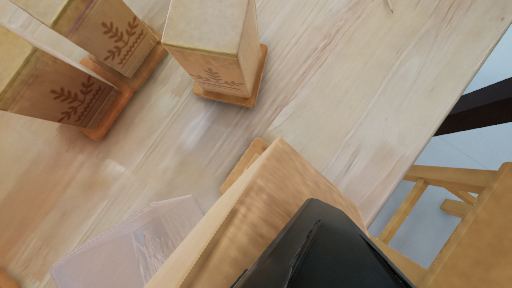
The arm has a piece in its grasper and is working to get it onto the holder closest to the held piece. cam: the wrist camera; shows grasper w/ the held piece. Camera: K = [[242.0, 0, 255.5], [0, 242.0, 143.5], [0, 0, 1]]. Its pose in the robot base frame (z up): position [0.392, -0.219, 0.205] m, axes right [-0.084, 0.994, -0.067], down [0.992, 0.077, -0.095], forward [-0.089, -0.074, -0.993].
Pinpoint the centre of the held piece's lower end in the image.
[283, 205]
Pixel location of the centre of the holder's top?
[262, 188]
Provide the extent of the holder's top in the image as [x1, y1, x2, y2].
[225, 151, 299, 227]
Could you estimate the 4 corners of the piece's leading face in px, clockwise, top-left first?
[279, 134], [361, 210], [286, 268], [215, 202]
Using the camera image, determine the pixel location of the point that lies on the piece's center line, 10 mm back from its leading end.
[279, 218]
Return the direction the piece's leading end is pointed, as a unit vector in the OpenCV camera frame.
[0.23, -0.24, 0.94]
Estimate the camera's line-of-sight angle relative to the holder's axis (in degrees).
6
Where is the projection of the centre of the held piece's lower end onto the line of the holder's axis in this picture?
[258, 198]
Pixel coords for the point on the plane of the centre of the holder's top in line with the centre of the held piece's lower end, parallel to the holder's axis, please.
[279, 194]
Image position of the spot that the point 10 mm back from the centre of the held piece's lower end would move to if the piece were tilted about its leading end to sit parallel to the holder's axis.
[284, 210]
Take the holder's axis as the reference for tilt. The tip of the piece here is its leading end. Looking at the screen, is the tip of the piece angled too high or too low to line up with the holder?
Too high
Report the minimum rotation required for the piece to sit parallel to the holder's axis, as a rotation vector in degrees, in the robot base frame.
[-9, -20, 0]
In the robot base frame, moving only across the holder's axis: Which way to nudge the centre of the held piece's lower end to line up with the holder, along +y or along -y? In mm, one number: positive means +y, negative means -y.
-10.7
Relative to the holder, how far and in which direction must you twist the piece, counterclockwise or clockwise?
Twist it 9° counterclockwise.
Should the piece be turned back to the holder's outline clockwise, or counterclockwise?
counterclockwise
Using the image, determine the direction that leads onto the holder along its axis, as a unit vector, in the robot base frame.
[0.00, 0.00, -1.00]
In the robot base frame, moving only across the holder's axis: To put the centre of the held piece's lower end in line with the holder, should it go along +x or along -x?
-x
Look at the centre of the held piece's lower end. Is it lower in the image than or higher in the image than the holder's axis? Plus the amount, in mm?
3.1 mm lower
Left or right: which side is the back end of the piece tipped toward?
Left
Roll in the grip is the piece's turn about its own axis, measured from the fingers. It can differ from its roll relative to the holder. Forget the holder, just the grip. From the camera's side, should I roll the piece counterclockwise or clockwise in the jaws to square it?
counterclockwise
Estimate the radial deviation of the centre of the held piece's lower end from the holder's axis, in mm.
10.9
